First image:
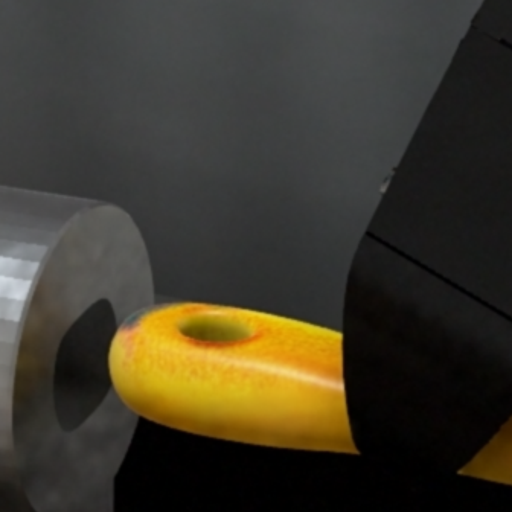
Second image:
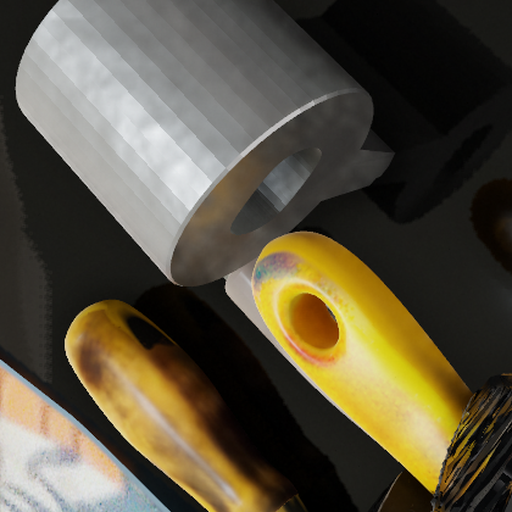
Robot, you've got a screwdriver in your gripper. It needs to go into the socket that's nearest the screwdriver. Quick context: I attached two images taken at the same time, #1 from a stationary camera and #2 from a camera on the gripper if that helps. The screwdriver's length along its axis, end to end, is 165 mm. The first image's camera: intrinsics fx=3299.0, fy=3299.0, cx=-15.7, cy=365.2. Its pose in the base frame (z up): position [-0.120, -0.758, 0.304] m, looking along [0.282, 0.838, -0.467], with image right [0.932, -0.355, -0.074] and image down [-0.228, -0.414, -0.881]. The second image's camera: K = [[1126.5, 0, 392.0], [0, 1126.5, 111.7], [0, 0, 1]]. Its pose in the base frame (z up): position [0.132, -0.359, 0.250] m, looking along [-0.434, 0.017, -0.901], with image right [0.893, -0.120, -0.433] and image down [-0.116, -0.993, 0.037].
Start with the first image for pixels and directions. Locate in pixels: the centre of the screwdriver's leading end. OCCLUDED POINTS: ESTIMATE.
(111, 350)

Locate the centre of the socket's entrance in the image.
(86, 365)

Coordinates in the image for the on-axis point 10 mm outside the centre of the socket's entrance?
(149, 376)

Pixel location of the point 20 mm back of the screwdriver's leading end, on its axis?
(241, 375)

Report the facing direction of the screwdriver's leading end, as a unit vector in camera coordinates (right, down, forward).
[-0.88, -0.17, 0.45]

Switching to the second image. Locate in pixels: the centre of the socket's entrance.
(276, 191)

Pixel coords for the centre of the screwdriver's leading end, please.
(268, 244)

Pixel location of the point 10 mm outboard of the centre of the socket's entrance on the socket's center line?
(314, 231)

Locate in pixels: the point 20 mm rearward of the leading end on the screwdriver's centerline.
(346, 330)

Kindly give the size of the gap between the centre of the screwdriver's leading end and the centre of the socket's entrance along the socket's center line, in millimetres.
7

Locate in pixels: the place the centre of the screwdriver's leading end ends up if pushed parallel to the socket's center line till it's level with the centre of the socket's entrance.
(242, 216)

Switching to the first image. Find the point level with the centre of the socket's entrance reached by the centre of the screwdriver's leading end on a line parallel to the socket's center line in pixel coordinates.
(68, 343)

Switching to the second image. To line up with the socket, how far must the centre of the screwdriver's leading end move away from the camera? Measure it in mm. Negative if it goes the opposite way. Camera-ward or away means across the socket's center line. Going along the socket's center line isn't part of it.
3

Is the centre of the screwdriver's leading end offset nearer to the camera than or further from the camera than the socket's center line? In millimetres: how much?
3 mm nearer

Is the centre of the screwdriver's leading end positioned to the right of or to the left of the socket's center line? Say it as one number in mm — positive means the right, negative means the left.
-7

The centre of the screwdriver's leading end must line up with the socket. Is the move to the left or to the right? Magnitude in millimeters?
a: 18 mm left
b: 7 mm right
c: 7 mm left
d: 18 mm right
b

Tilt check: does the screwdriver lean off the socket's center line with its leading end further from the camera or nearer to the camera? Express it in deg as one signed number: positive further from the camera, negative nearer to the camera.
-0.9

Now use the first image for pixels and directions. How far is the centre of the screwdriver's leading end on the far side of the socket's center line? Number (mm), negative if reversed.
-7

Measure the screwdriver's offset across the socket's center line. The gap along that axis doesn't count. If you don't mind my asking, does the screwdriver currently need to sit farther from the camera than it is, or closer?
farther
